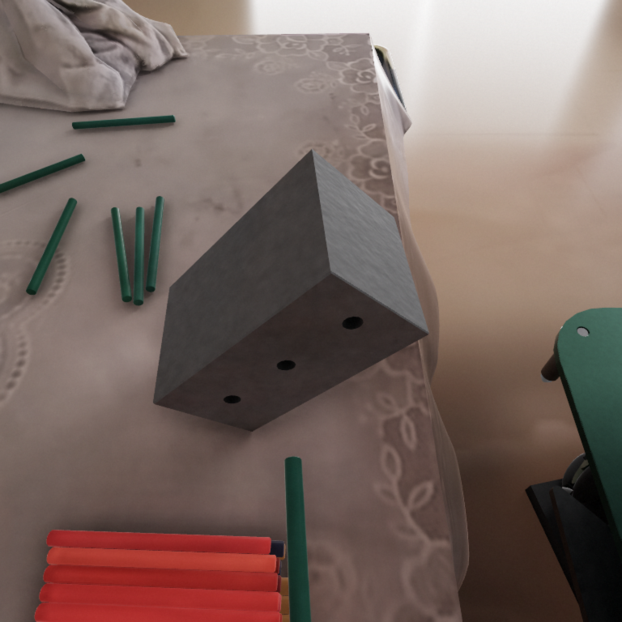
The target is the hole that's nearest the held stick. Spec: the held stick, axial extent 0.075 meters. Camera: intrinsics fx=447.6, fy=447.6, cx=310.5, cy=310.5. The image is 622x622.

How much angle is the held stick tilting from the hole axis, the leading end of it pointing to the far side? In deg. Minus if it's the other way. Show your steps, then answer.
If it were straight, the held stick would be seen about 70° from end-on
It's seen about 69° from end-on
Its rear end leans 70 - 69 = 1° to the near side, so its leading end points to the far side
Answer: 1

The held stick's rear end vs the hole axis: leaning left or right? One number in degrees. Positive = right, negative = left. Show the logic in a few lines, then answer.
Leading end at (292, 459)
30 mm back along its center line: (298, 579)
If it were straight, that would be at (300, 579)
The difference has a component of 1.6 px left
At about 4.09 px/mm, that's 1.6 / 4.09 = 0.4 mm
Its rear end leans asin(0.4 / 30) = 1° that way, so its leading end points right
Answer: -1

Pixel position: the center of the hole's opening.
(286, 365)

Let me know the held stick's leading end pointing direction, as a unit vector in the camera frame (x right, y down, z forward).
[-0.07, -0.77, 0.64]

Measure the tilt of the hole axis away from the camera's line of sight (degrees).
59°

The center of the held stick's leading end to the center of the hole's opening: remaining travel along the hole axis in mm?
31.2 mm

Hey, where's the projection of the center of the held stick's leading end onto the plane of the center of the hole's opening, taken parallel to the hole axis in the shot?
(287, 365)

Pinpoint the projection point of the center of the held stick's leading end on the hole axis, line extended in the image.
(291, 459)
